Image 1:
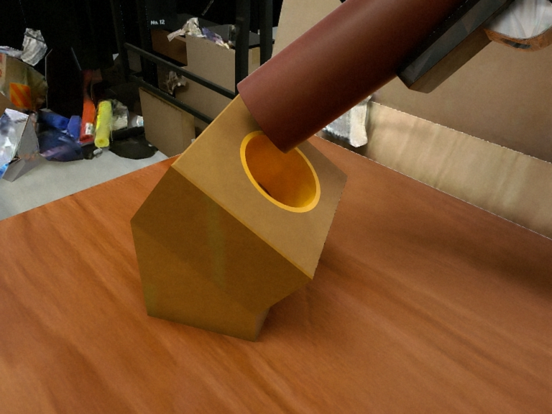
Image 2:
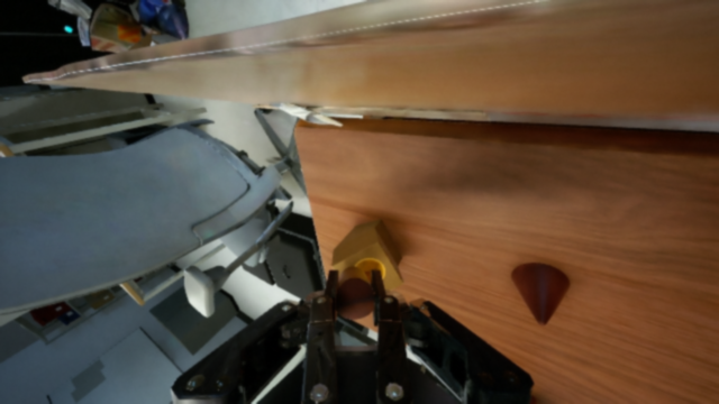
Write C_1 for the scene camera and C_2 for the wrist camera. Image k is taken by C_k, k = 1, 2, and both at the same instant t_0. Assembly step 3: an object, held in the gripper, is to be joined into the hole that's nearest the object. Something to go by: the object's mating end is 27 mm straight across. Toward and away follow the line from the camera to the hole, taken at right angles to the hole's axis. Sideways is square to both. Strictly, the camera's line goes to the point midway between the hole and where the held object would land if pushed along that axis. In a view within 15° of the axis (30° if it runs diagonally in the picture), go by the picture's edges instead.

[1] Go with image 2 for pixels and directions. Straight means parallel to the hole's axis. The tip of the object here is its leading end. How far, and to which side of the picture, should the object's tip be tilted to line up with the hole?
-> 3° to the right

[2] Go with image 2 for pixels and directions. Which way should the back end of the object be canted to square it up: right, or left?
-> It should be canted left.

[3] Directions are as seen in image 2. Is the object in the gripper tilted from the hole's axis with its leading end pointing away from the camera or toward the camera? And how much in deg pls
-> away, 27°

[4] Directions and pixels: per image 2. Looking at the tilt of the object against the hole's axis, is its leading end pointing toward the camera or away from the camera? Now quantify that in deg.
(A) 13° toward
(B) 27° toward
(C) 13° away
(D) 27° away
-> D

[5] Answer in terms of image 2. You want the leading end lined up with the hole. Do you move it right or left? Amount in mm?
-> right, 16 mm

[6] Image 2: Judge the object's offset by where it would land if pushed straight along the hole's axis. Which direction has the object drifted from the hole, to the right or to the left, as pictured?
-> It has drifted to the left.

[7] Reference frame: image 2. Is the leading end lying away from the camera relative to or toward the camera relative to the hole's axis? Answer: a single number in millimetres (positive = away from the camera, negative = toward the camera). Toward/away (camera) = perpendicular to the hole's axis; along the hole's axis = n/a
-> 3

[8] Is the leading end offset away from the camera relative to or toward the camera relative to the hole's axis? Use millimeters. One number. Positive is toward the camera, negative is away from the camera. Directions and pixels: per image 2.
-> -3

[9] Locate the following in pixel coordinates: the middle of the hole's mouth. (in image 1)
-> (282,169)

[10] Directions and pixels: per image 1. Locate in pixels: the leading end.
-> (262,119)

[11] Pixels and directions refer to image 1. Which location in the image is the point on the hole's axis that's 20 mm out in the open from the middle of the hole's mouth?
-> (321,132)

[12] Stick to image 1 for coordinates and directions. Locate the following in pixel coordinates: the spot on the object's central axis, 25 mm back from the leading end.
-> (327,72)

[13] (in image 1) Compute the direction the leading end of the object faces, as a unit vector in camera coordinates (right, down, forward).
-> [-0.81, 0.54, 0.23]

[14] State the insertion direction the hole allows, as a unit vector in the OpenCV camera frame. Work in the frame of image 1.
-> [-0.58, 0.51, 0.64]

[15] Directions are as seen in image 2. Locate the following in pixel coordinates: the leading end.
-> (352,280)

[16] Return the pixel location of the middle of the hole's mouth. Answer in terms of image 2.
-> (368,272)

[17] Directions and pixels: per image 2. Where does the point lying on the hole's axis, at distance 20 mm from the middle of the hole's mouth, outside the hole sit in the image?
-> (370,286)

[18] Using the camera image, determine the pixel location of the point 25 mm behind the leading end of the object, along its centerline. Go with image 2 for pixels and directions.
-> (353,286)

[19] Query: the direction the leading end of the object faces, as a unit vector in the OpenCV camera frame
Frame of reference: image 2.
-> [-0.05, 0.15, 0.99]

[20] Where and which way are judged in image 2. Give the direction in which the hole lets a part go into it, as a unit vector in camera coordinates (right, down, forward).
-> [-0.05, -0.32, 0.95]

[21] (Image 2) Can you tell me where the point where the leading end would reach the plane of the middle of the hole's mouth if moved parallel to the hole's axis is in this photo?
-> (352,276)

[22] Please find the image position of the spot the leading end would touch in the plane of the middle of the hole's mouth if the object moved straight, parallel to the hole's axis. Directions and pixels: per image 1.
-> (250,132)
